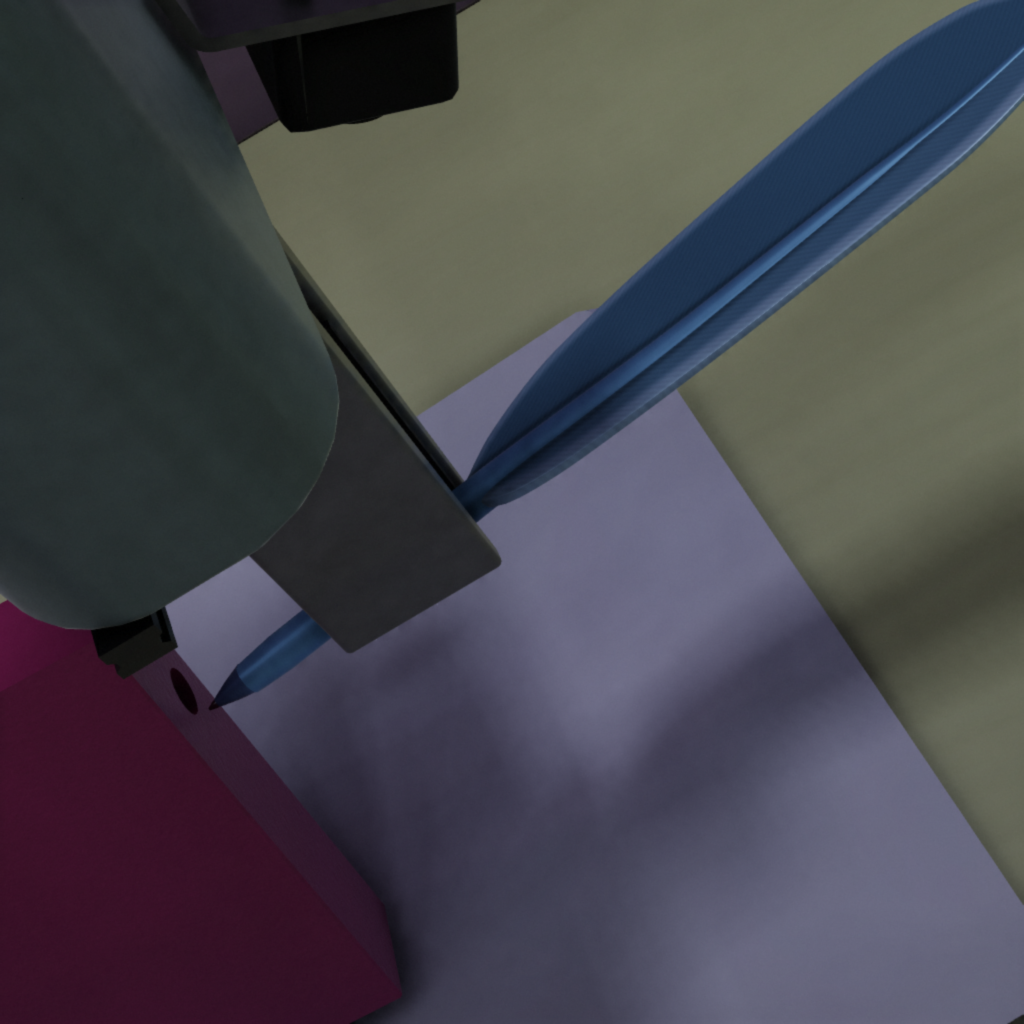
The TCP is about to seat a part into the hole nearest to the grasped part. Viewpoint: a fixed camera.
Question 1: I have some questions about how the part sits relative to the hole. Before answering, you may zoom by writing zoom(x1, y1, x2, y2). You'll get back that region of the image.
zoom(120, 570, 360, 810)
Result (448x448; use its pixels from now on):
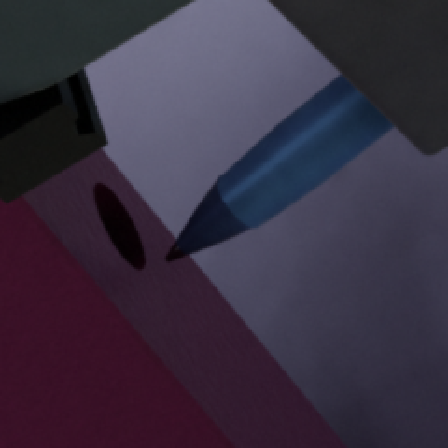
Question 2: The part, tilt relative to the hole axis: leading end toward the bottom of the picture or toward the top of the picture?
Down
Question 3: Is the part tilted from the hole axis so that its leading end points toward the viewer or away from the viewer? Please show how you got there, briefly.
If it were straight, the part would be seen about 74° from end-on
It's seen about 67° from end-on
Its tail end leans 74 - 67 = 7° toward the viewer, so its leading end points away from the viewer
Answer: Away
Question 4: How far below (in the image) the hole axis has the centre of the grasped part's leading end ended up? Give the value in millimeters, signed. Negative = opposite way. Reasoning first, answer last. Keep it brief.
Leading end at (166, 260), hole at (119, 226)
Gap along the axis ≈ 2.6 mm
Pushed straight in, it lands at (143, 272)
Its miss has a component of 52.1 px toward the bottom of the picture
Scale that way ≈ 10.92 px/mm
Offset = 52.1 / 10.92 = 4.8 mm
Answer: 4.8
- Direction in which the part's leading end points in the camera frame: [-0.76, 0.61, 0.22]
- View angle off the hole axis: 73 deg
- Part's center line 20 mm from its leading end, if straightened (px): (356, 159)
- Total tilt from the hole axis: 12 deg
